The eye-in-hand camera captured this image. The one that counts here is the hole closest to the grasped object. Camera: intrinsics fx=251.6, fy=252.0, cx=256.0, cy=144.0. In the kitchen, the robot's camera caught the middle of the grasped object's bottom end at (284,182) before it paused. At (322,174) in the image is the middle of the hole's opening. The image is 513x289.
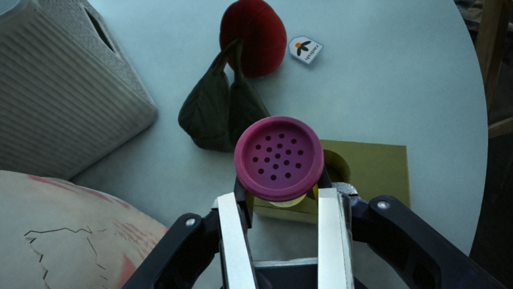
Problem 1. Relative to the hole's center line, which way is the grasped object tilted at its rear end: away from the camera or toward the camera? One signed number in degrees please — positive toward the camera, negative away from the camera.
-1
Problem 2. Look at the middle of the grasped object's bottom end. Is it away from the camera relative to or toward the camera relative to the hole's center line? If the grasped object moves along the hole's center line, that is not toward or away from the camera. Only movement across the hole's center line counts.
Toward
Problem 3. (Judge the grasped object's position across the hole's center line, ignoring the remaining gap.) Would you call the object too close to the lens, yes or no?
Yes
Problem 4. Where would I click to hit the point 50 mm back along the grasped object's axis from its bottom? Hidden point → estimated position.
(277,156)
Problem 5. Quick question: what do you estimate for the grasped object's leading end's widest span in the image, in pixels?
49 px
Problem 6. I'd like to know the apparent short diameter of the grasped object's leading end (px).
47 px
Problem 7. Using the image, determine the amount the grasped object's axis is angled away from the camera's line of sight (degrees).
18°
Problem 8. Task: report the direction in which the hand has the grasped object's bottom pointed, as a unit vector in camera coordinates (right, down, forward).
[0.17, 0.43, 0.89]
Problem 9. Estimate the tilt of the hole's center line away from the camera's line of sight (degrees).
18°
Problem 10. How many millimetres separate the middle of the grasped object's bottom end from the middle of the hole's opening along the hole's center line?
Can't tell exactly from this far: about 0 to 19 mm. A closer look would settle it.
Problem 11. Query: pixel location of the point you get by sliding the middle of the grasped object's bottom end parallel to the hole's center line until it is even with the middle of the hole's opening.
(285,187)
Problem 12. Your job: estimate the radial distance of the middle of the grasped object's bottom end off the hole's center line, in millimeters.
31.1 mm
